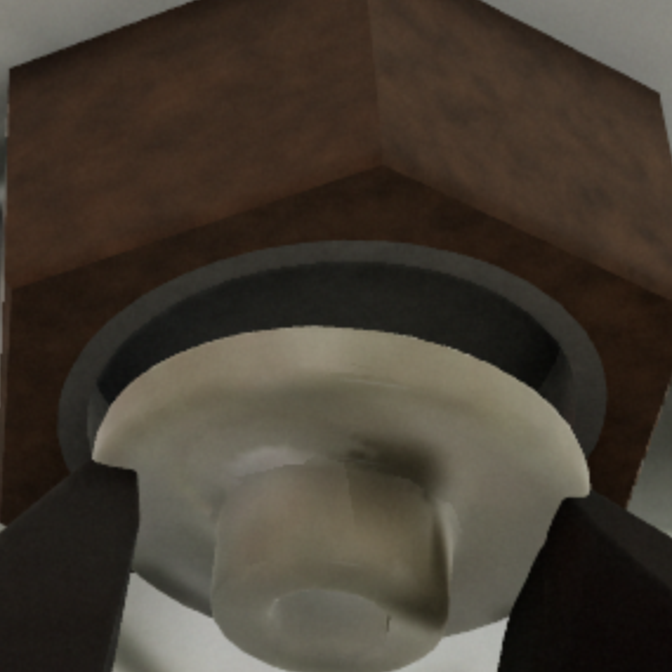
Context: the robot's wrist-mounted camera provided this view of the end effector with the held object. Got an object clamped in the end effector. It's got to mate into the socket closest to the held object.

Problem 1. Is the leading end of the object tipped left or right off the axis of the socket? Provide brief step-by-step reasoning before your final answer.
Leading end at [340, 465]
10 mm back along its center line: [329, 606]
If it were straight, that would be at [351, 602]
The difference has a component of 22.2 px left
At about 17.11 px/mm, that's 22.2 / 17.11 = 1.3 mm
Its rear end leans asin(1.3 / 10) = 7° that way, so its leading end points right
Answer: Right
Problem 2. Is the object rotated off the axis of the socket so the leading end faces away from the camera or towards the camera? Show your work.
Leading end at [340, 465]
10 mm back along its center line: [329, 606]
If it were straight, that would be at [351, 602]
The difference has a component of 3.9 px away from the camera
At about 9.54 px/mm, that's 3.9 / 9.54 = 0.4 mm
Its rear end leans asin(0.4 / 10) = 2° that way, so its leading end points towards the camera
Answer: Towards
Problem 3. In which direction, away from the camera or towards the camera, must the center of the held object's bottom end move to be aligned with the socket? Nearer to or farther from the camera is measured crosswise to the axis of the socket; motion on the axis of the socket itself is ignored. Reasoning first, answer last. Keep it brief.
Leading end at [340, 465], socket at [331, 422]
Gap along the axis ≈ 6.8 mm
Pushed straight in, it lands at [333, 377]
Its miss has a component of 44.4 px towards the camera
Scale that way ≈ 9.77 px/mm
Offset = 44.4 / 9.77 = 4.5 mm
Answer: Away
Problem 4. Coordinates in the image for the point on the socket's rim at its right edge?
[577, 403]
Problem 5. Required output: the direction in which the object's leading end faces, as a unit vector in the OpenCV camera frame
[0.11, -0.80, 0.59]
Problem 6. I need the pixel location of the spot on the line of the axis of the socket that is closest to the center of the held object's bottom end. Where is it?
[338, 509]
